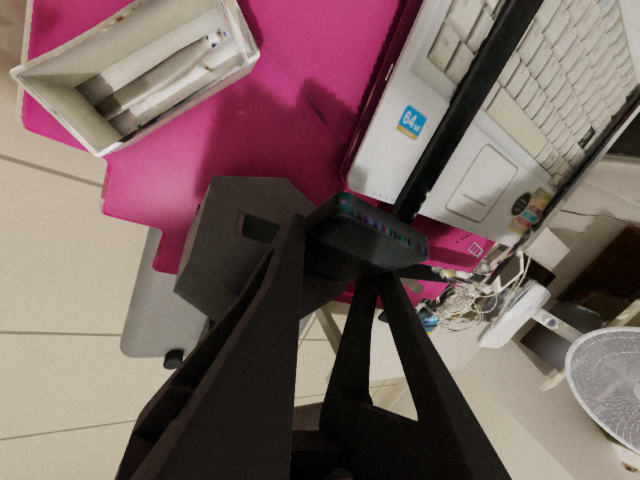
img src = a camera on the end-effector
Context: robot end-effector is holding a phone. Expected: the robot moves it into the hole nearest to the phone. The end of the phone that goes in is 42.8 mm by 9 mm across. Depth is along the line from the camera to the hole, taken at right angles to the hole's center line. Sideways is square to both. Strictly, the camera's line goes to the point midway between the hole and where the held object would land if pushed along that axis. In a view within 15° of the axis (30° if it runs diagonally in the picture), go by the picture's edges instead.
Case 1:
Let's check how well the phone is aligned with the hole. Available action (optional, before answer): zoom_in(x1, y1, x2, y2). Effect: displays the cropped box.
zoom_in(140, 150, 380, 390)
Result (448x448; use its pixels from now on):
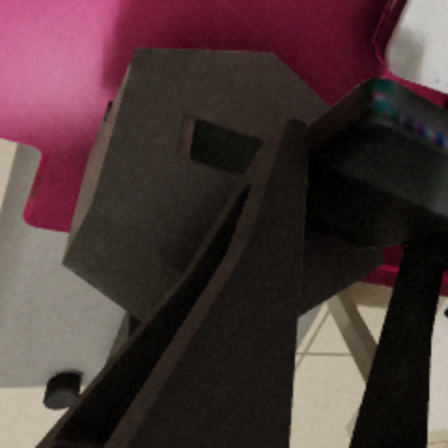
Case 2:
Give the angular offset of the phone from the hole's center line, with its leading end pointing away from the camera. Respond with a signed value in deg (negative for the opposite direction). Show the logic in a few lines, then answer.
If it were straight, the phone would be seen about 43° from end-on
It's seen about 33° from end-on
Its tail end leans 43 - 33 = 10° nearer to the camera, so its leading end points further from the camera
Final answer: 10
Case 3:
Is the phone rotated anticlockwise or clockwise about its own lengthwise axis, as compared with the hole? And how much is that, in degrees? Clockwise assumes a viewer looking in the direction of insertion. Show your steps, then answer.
Across its leading end, its midline runs from [311, 231] to [316, 201]
Matched to the hole, that would run from [313, 232] to [315, 200]
So it's rolled about 6° clockwise
Final answer: 6° clockwise
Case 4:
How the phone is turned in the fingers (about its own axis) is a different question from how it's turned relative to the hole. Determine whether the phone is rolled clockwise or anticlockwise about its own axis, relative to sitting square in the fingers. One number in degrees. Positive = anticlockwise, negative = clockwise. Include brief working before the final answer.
Across its leading end, its midline runs from [311, 231] to [316, 201]
Square in the fingers, that would run from [311, 231] to [317, 201]
So it's rolled about 2° anticlockwise
Final answer: 2
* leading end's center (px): [314, 216]
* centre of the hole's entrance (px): [271, 163]
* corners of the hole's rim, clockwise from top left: [195, 118], [333, 166], [336, 201], [188, 158]
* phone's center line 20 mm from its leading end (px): [356, 196]
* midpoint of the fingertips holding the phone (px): [371, 170]
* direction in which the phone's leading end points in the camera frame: [-0.54, 0.32, 0.78]
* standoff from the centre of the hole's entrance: 5.2 mm
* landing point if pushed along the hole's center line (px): [303, 223]
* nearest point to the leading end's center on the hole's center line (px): [280, 154]
